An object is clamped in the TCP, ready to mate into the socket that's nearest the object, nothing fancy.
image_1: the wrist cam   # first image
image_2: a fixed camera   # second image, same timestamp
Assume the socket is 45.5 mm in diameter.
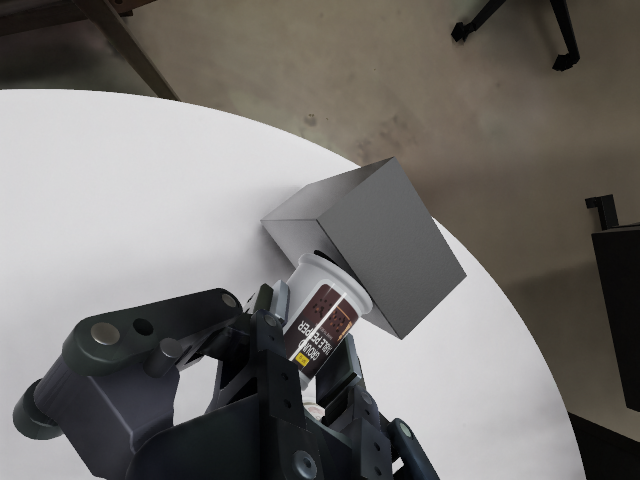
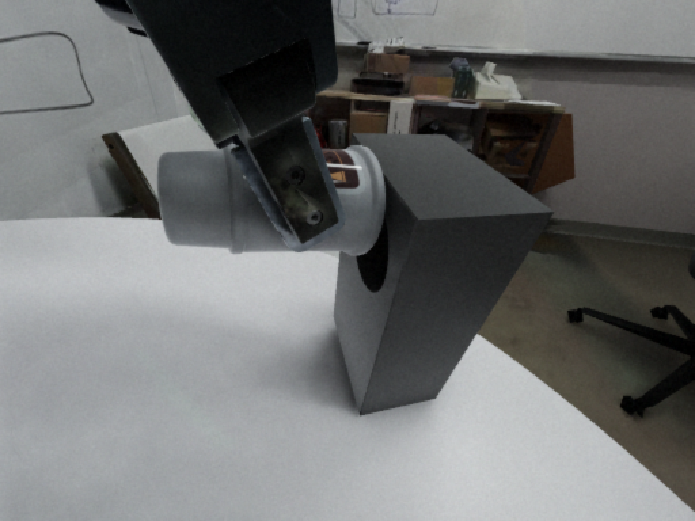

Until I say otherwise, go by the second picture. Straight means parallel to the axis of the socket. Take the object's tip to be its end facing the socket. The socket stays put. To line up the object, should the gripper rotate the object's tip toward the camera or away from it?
Rotate the tip 11° toward the camera.
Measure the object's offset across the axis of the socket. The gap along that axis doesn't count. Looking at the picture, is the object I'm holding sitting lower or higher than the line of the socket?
higher
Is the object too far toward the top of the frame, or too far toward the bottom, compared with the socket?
Too far toward the top
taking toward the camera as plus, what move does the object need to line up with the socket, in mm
-2.4 mm
